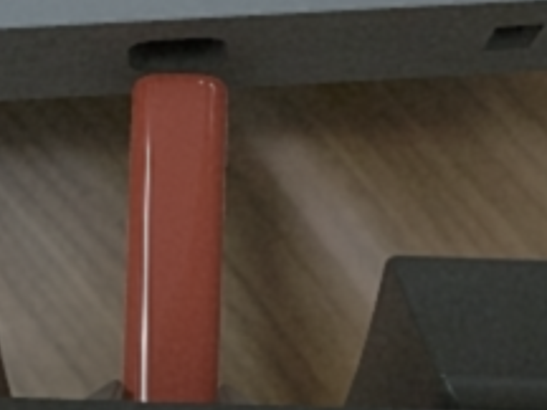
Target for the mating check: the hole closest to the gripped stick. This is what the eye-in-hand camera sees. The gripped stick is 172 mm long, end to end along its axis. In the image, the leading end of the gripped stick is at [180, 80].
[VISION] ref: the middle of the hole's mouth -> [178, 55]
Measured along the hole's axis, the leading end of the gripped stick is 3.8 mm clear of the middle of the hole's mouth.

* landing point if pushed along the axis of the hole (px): [179, 64]
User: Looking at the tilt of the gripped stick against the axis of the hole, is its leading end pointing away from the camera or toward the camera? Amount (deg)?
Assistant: 0°
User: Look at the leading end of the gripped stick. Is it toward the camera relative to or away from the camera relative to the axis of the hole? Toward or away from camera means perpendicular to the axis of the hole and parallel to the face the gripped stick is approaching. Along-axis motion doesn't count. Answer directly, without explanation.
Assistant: away
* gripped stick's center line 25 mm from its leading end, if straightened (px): [187, 194]
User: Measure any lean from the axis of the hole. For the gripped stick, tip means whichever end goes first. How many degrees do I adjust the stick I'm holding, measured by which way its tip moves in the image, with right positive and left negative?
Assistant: -5°
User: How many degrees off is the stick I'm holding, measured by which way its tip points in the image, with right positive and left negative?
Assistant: 5°
